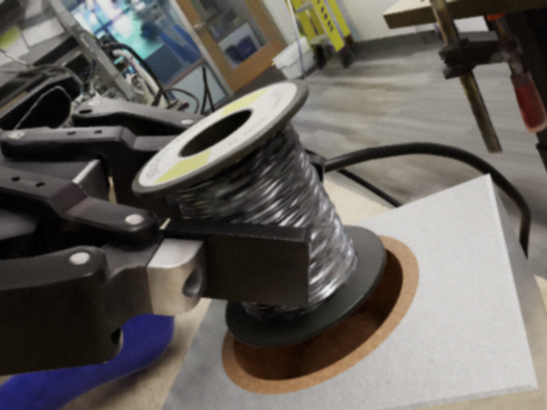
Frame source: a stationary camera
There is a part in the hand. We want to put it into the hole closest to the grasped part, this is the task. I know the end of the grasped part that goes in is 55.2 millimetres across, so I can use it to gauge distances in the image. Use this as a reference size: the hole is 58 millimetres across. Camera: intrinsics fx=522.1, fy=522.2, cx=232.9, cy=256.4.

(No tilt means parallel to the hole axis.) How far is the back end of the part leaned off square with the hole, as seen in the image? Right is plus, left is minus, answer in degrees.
3°

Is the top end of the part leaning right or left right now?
Right

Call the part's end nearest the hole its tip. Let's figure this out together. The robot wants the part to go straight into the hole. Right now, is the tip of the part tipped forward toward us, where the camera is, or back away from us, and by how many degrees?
Back away from us, 2 degrees.

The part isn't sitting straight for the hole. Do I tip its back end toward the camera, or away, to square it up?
Away

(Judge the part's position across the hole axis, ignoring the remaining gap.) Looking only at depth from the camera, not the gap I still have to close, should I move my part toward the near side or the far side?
Toward the near side.

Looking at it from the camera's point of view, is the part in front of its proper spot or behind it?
behind

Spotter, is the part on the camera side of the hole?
No
